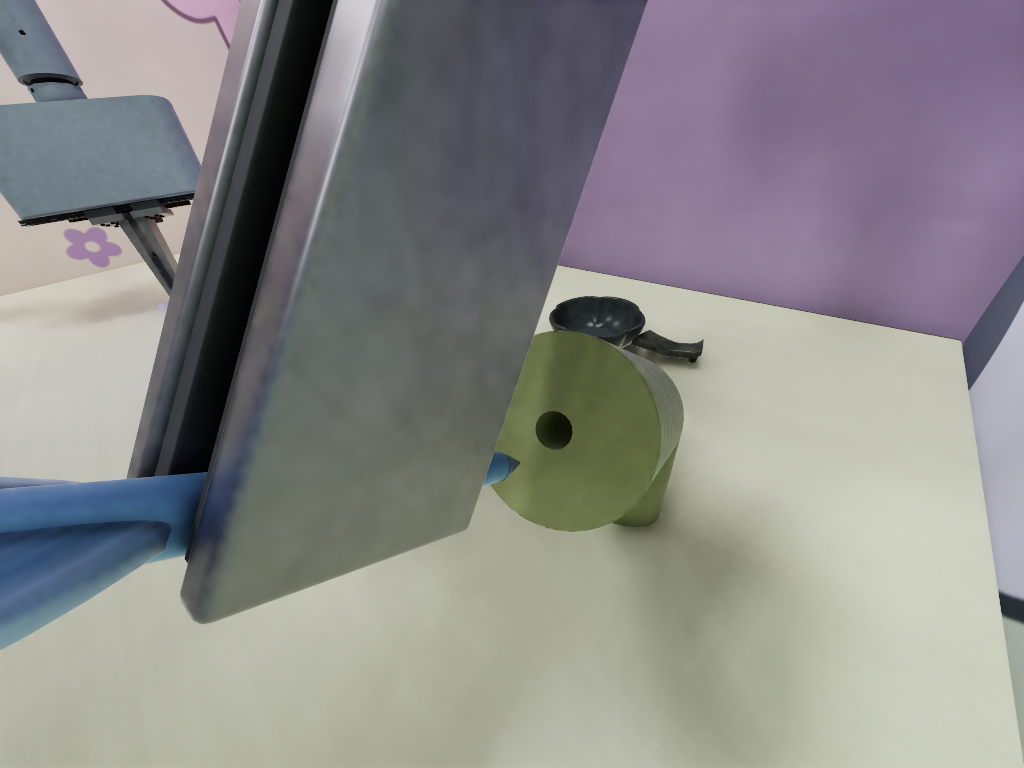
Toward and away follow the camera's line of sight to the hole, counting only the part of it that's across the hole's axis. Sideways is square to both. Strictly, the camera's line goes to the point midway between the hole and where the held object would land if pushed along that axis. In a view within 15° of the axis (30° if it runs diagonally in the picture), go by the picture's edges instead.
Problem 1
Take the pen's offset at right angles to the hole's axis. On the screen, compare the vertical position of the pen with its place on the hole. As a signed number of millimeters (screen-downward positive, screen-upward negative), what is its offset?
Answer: +4.5 mm
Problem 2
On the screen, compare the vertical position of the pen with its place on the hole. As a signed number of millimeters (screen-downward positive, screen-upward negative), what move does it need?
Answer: -4.5 mm
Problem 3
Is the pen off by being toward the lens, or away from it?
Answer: Away from the lens, 7.3 mm.
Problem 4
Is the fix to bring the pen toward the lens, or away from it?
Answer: Toward the lens, 7.3 mm.
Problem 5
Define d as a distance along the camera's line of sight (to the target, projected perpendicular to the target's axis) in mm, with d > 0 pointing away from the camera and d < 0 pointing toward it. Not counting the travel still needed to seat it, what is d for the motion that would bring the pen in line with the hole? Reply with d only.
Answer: -7.3
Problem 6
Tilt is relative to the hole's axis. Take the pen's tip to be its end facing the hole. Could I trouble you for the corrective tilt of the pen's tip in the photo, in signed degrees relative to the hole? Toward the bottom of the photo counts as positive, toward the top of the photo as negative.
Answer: -5°
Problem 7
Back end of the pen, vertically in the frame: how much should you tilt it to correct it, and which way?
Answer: 5°, down
